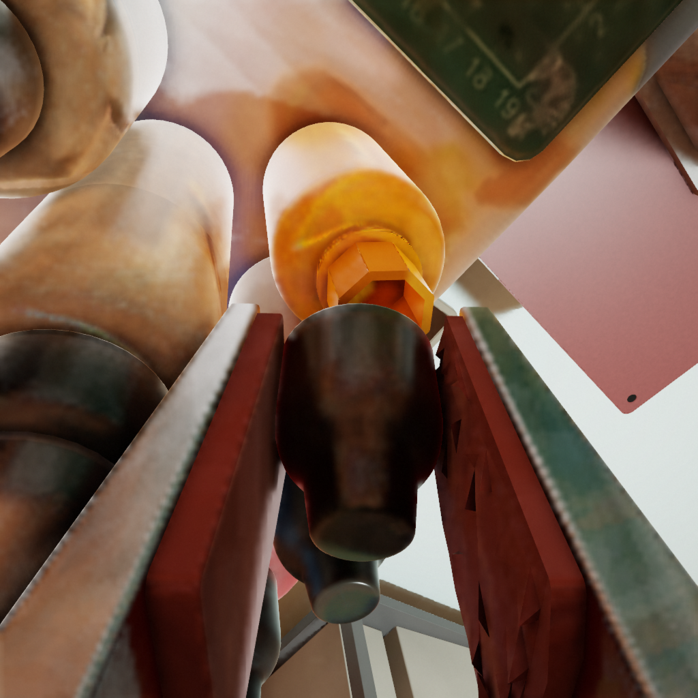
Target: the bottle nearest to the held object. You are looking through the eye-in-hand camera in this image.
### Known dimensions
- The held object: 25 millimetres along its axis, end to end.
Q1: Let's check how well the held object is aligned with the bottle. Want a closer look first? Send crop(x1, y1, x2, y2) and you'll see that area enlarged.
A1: crop(110, 170, 500, 560)
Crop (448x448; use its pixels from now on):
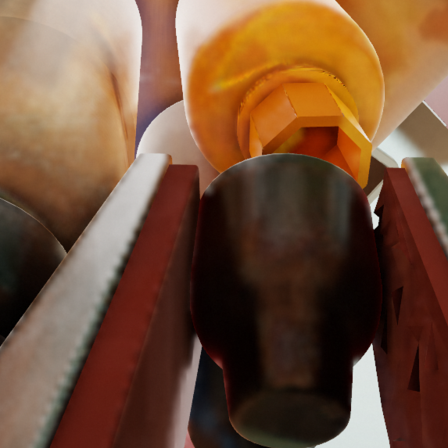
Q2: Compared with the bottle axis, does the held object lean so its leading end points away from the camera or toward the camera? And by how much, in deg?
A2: Toward, 7°
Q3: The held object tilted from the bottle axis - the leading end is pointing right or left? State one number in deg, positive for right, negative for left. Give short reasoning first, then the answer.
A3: Leading end at [283, 220]
20 mm back along its center line: [285, 372]
If it were straight, that would be at [324, 343]
The difference has a component of 47.9 px left
At about 11.36 px/mm, that's 47.9 / 11.36 = 4.2 mm
Its rear end leans asin(4.2 / 20) = 12° that way, so its leading end points right
Answer: 12
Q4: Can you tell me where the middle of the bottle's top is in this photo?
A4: [315, 167]
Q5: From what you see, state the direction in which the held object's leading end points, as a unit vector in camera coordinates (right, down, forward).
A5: [0.00, -0.67, 0.75]
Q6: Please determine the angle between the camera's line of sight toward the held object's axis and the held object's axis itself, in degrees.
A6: 43°
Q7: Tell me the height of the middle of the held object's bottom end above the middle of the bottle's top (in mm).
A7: 11.2 mm
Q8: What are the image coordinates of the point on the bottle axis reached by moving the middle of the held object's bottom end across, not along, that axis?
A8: [337, 214]
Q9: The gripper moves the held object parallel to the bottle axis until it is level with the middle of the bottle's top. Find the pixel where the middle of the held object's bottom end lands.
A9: [268, 172]
